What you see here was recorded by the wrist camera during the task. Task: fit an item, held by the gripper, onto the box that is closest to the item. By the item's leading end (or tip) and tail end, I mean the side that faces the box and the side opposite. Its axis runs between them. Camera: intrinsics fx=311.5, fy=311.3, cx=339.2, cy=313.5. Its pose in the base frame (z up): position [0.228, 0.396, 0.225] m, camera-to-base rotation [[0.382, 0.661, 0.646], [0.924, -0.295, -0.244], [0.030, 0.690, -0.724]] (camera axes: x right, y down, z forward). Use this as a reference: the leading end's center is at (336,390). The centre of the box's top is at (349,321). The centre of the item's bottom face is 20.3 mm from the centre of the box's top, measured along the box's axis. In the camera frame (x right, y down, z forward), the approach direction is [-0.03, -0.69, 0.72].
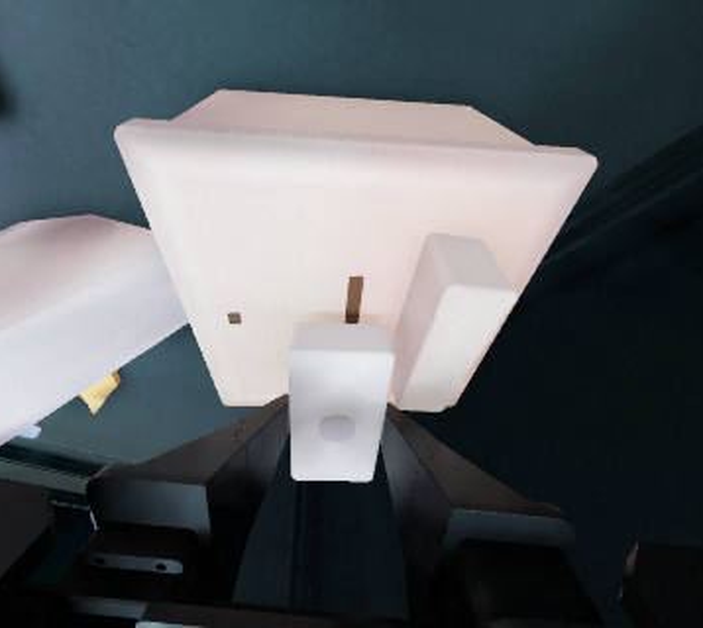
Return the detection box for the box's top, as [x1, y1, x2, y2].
[107, 124, 607, 407]
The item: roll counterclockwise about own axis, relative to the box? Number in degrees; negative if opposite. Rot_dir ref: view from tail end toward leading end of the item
0
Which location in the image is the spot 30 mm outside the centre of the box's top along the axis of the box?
(353,374)
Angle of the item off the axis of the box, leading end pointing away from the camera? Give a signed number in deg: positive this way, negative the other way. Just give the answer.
13
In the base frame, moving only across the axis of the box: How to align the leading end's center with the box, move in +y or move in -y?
+y
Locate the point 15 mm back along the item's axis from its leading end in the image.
(336,414)
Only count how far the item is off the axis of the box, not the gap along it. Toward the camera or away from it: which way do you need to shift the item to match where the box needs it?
Toward
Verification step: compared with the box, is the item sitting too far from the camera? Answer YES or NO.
YES
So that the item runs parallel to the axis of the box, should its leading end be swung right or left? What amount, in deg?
0°
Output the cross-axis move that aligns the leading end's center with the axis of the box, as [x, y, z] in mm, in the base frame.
[-22.0, 16.6, 0.0]
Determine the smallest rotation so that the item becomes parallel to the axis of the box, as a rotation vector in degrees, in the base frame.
[5, 12, 0]
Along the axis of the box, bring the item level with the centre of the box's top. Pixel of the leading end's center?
(335,357)
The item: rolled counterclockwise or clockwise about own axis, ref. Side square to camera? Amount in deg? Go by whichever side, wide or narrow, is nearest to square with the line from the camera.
4° clockwise
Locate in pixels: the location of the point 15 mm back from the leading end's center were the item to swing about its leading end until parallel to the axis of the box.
(336,419)
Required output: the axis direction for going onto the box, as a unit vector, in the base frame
[0.00, 0.00, -1.00]
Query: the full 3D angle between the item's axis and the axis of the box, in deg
13
